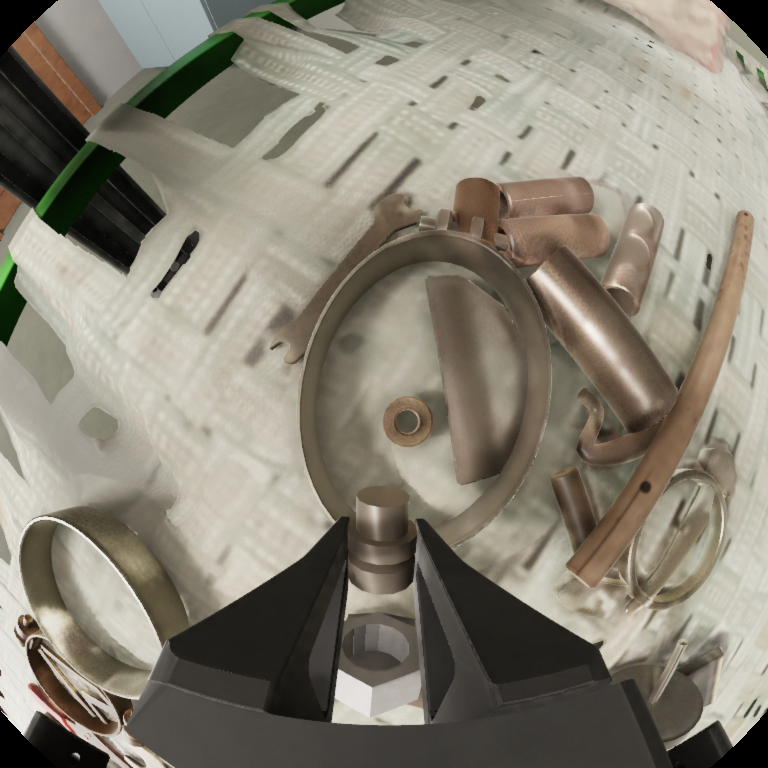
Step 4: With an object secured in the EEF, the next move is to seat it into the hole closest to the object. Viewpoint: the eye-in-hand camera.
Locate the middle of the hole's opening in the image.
(375, 645)
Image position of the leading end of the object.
(380, 574)
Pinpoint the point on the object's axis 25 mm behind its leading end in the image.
(383, 508)
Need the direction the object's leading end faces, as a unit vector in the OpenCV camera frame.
[-0.04, 0.99, 0.10]
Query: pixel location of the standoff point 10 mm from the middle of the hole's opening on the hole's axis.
(377, 628)
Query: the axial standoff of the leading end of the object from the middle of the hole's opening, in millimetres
33 mm
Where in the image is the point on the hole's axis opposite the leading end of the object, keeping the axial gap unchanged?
(380, 582)
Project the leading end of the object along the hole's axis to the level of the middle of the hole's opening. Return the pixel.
(375, 638)
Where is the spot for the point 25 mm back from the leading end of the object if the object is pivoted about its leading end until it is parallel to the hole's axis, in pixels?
(385, 509)
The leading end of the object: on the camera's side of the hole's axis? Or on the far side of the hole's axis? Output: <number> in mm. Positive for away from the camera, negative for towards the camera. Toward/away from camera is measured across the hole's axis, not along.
4
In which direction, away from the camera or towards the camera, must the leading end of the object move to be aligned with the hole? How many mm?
Towards, 4 mm
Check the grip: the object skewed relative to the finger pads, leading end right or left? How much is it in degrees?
Left, 1°
